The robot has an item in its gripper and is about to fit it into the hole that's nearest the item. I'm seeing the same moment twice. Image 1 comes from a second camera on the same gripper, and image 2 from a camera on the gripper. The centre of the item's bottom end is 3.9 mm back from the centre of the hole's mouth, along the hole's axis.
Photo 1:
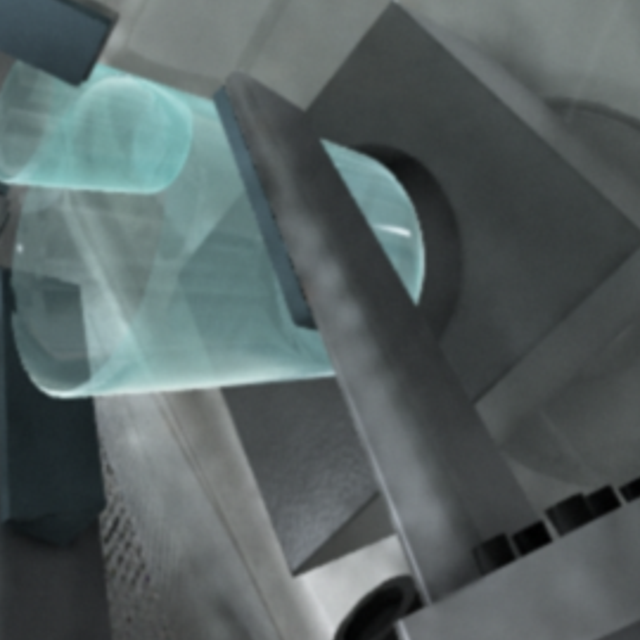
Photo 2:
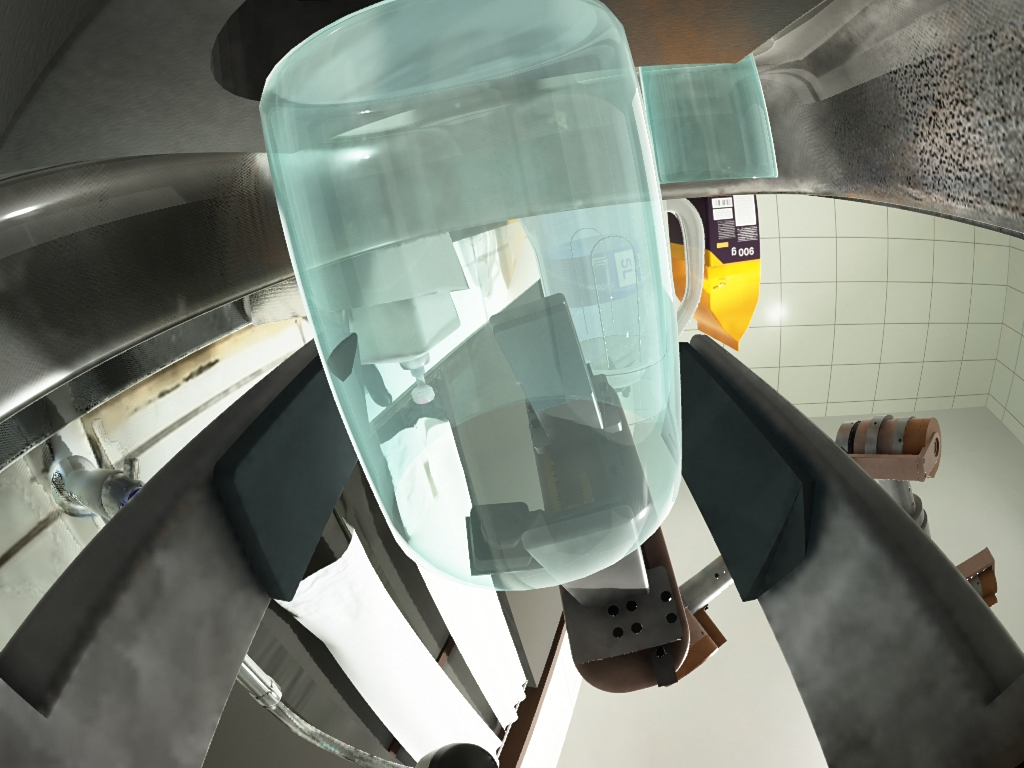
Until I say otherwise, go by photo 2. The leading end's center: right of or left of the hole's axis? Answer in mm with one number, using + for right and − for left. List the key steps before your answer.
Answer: Leading end at x=438, y=54, hole at x=403, y=36
Gap along the axis ≈ 3.9 mm
Pushed straight in, it lands at x=433, y=31
Its miss has a component of 31.4 px right
Scale that way ≈ 7.12 px/mm
Offset = 31.4 / 7.12 = 4.4 mm
Answer: +4.4

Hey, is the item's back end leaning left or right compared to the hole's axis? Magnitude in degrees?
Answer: right, 1°

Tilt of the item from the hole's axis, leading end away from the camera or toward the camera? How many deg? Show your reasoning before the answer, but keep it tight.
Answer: Leading end at x=438, y=54
50 mm back along its center line: x=507, y=369
If it were straight, that would be at x=505, y=377
The difference has a component of 6.8 px away from the camera
At about 2.3 px/mm, that's 6.8 / 2.3 = 3.0 mm
Its back end leans asin(3.0 / 50) = 3° that way, so its leading end points toward the camera
Answer: toward, 3°
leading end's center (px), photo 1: x=341, y=256
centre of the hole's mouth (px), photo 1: x=364, y=251
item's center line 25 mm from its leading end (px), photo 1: x=268, y=246
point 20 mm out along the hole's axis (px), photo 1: x=311, y=246
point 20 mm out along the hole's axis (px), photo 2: x=428, y=162
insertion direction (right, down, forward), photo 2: [-0.18, -0.90, -0.39]
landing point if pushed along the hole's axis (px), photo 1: x=351, y=257
